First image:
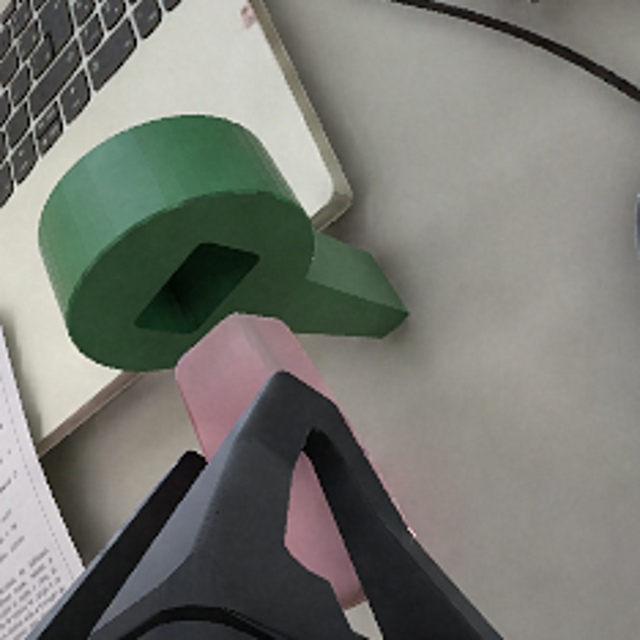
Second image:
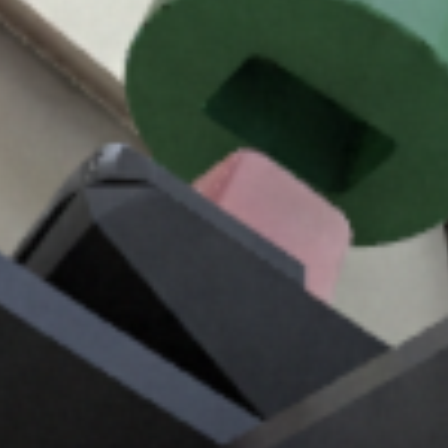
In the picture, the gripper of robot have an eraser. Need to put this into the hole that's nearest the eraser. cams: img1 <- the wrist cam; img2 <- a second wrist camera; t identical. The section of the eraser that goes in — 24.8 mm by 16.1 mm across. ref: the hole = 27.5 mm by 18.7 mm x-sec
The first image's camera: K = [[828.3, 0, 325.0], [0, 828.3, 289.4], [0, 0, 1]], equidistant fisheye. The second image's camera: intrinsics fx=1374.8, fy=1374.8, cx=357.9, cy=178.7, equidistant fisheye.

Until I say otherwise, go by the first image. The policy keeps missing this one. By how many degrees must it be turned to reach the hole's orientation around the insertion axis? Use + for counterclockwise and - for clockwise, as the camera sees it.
3°
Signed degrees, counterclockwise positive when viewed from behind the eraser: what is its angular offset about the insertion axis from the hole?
-3
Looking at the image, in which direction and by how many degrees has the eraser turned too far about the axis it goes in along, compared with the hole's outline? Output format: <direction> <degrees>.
clockwise 3
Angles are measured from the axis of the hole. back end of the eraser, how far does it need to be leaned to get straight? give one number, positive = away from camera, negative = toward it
-5°
